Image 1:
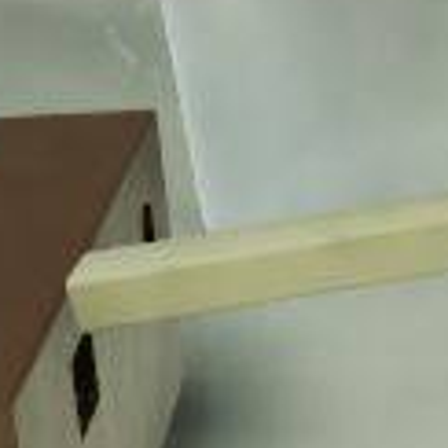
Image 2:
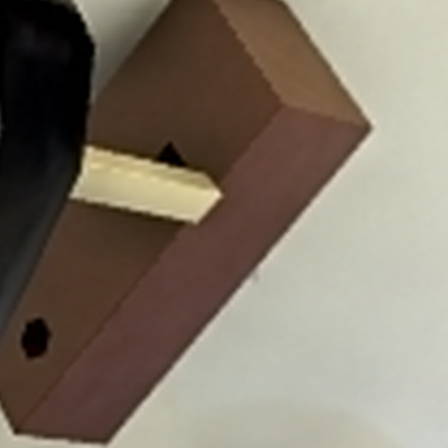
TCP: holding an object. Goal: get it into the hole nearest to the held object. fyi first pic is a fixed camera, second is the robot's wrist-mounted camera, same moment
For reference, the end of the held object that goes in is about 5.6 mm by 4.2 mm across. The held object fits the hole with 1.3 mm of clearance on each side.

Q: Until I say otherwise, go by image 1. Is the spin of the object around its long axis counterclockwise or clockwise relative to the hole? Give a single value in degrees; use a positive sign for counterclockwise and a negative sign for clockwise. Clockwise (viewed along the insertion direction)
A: 2
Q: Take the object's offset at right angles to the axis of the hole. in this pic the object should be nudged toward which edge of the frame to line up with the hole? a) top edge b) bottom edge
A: b
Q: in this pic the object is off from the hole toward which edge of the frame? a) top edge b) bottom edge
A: a
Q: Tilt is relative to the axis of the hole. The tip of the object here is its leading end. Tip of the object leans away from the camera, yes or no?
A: Yes
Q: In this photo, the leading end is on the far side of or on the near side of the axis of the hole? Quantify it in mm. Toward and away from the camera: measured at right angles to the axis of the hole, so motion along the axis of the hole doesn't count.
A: near side, 7 mm
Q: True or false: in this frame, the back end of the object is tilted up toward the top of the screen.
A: True
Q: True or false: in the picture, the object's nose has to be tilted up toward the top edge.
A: True
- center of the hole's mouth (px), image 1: [85, 380]
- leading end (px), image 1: [84, 293]
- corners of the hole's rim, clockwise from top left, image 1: [89, 319], [99, 397], [81, 444], [70, 362]
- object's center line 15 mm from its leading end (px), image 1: [281, 259]
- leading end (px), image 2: [200, 197]
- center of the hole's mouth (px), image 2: [163, 177]
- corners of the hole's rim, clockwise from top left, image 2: [170, 140], [190, 173], [157, 214], [137, 181]
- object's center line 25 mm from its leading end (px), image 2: [91, 175]
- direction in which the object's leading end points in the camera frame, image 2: [0.60, 0.10, 0.80]
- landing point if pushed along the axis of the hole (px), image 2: [209, 199]
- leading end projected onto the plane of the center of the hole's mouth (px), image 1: [60, 294]
